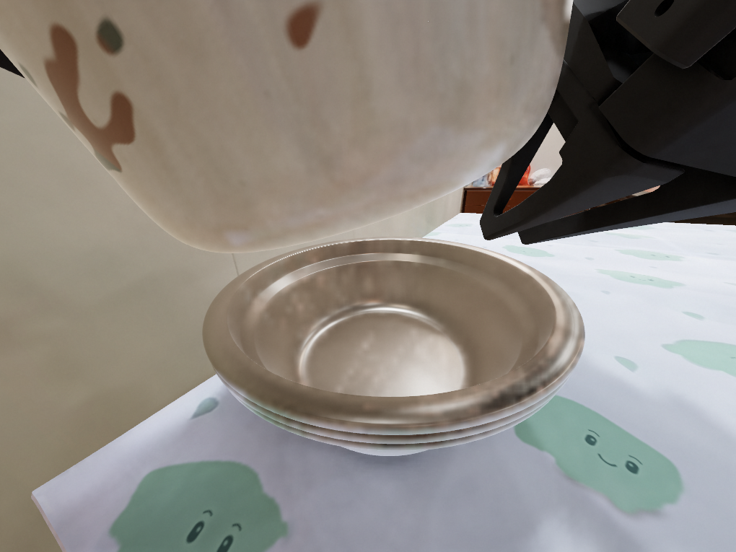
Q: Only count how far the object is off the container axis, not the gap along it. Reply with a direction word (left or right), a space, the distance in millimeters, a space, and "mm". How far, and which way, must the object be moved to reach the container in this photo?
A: right 12.6 mm
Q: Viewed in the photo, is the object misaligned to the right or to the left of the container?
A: Left
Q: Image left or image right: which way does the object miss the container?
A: Image left
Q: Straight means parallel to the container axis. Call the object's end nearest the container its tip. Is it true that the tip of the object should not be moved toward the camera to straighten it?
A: No
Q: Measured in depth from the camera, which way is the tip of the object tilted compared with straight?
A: Away from the camera
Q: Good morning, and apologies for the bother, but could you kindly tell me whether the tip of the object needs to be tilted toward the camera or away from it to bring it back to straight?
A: Toward
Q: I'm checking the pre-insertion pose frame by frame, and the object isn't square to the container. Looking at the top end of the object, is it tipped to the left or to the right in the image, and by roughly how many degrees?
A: To the left, about 14.5°
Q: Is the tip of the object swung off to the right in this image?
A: Yes.
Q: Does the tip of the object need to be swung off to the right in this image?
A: No.
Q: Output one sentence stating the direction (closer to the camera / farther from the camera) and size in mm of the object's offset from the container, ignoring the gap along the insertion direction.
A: The object is 9.0 mm closer to the camera.
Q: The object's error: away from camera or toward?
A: Toward the camera.
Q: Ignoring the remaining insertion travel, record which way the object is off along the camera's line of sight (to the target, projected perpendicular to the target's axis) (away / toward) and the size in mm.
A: Toward, 9.0 mm
